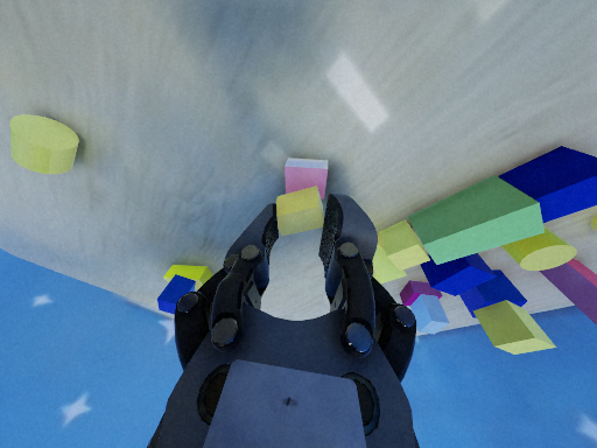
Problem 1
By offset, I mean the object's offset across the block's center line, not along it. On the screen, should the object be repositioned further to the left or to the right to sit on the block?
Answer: It should be repositioned further to the right.

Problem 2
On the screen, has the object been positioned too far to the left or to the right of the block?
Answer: It has been positioned too far to the left.

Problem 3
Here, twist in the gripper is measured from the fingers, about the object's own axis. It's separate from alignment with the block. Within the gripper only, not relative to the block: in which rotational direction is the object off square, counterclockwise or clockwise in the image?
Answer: Counterclockwise

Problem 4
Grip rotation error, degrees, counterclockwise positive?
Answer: +19°

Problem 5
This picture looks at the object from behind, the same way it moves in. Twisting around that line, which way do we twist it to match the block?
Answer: Clockwise.

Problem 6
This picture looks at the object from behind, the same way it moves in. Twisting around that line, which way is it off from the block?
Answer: Counterclockwise.

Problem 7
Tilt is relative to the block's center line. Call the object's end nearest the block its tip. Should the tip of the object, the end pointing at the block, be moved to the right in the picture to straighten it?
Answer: Yes

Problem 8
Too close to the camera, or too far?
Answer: Too far.
